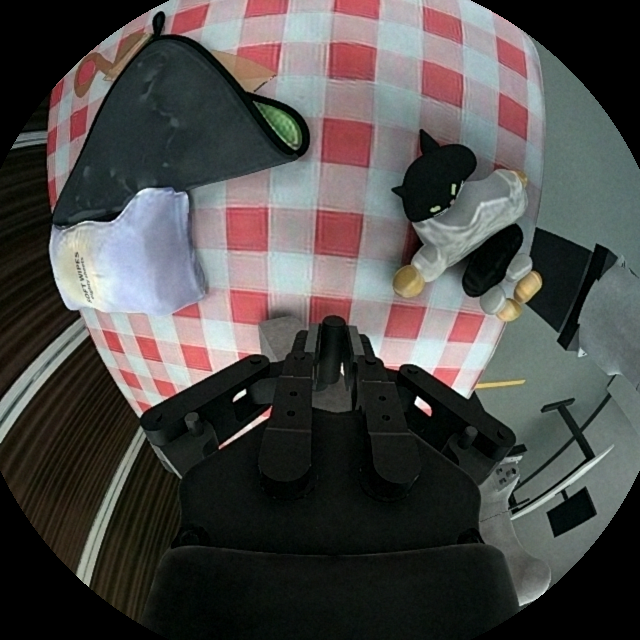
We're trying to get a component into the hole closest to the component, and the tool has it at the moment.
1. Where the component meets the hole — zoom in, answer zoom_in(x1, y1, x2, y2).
zoom_in(240, 310, 370, 440)
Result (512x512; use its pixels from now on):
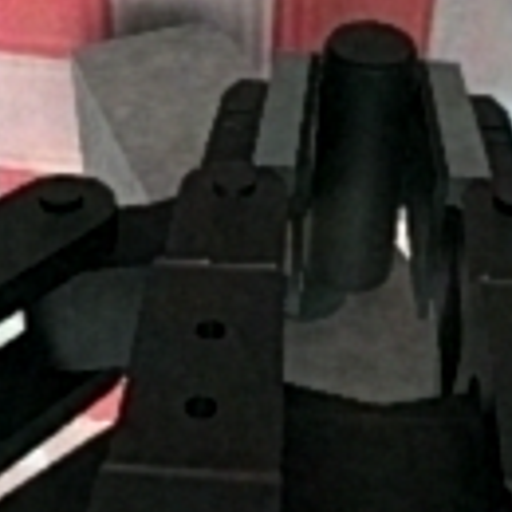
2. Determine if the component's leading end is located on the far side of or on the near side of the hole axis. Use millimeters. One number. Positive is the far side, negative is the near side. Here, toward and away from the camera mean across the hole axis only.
-3.9
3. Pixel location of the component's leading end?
x=349, y=262
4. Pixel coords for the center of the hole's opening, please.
x=302, y=289
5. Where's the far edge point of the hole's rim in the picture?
x=305, y=258
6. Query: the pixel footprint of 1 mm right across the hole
5.6
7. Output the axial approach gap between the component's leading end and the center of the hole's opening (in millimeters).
11.2
